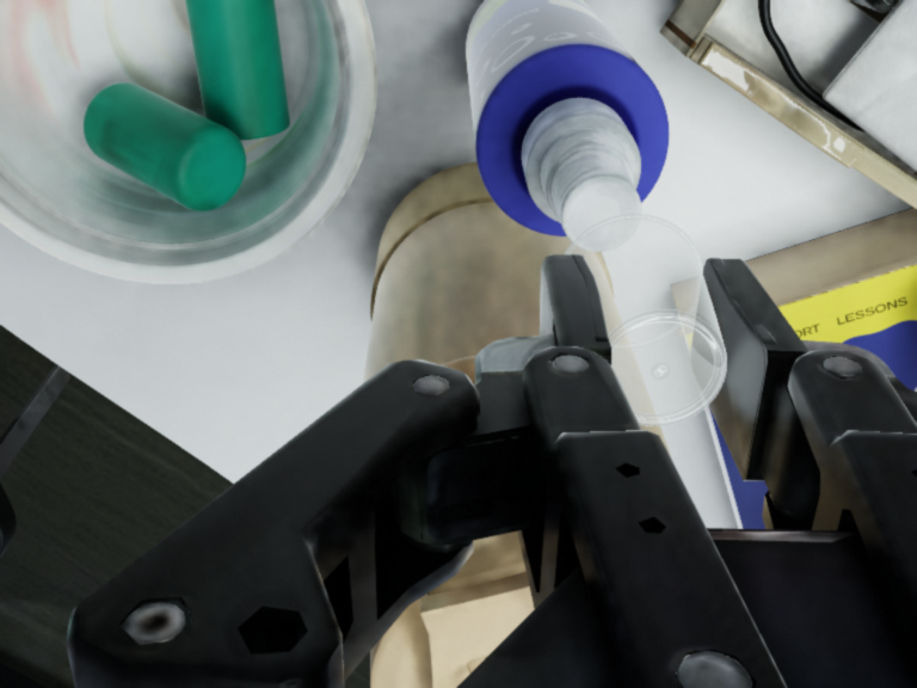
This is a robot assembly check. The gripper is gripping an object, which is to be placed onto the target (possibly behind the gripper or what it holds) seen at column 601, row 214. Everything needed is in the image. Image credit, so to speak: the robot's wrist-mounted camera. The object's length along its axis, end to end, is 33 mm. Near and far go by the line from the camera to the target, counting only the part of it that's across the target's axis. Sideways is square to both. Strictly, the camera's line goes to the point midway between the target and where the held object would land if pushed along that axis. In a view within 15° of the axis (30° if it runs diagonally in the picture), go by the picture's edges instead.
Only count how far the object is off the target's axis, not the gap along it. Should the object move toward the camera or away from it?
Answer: toward

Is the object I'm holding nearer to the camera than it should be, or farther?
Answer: It's farther than it should be.
